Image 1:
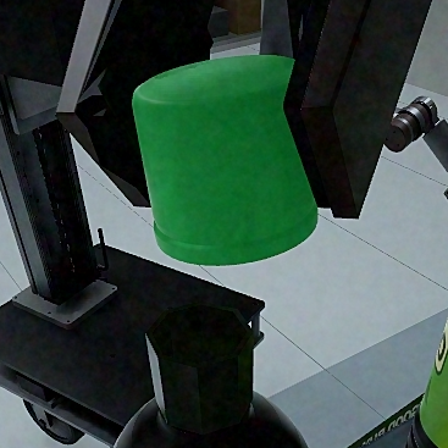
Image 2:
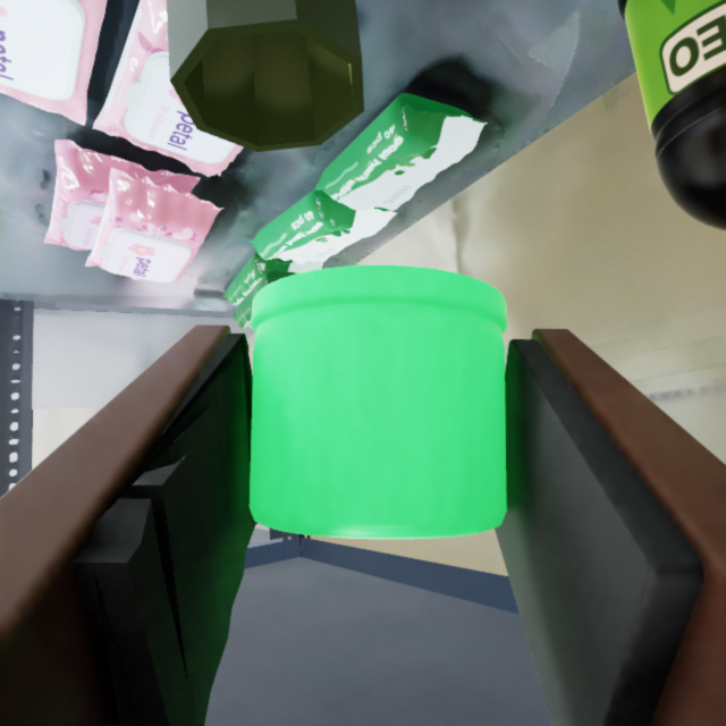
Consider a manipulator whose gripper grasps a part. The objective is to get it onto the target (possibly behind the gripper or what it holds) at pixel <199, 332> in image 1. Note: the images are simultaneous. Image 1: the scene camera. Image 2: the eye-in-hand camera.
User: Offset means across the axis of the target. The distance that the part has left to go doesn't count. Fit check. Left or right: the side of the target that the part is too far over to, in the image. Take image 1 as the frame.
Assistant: Right

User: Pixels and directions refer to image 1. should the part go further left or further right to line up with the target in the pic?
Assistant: further left

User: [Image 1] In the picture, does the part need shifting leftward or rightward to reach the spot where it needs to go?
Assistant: It needs shifting leftward.

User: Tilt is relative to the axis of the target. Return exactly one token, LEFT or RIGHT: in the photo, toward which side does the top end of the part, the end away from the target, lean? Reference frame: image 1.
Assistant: LEFT

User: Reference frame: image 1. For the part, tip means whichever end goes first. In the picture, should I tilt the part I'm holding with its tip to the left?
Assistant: Yes

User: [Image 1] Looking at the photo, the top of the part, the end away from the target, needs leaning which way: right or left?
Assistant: right

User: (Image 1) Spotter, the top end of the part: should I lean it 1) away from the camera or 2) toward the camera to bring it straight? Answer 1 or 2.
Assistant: 2

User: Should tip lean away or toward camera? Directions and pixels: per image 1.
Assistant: away

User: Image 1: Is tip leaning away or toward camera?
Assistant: toward

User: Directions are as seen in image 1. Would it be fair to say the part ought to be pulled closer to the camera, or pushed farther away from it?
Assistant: pushed
